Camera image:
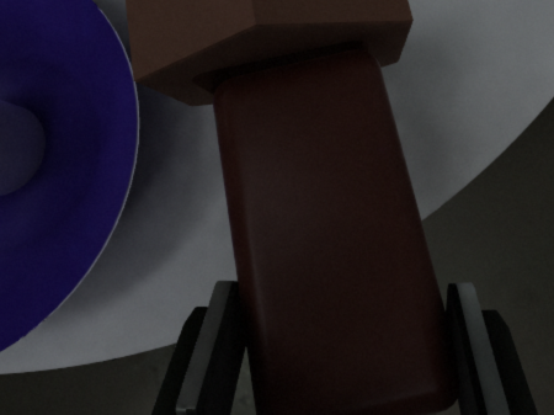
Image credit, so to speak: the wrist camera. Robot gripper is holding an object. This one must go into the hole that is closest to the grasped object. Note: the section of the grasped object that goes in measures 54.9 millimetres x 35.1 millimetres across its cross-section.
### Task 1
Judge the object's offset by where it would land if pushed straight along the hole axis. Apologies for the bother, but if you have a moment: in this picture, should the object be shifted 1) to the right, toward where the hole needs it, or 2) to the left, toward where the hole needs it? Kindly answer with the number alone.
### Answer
2
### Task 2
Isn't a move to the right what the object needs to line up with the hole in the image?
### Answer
No
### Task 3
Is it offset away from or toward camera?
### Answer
Toward
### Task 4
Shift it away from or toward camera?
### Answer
Away
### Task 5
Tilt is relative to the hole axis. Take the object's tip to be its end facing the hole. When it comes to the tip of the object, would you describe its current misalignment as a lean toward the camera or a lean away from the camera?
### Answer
Away
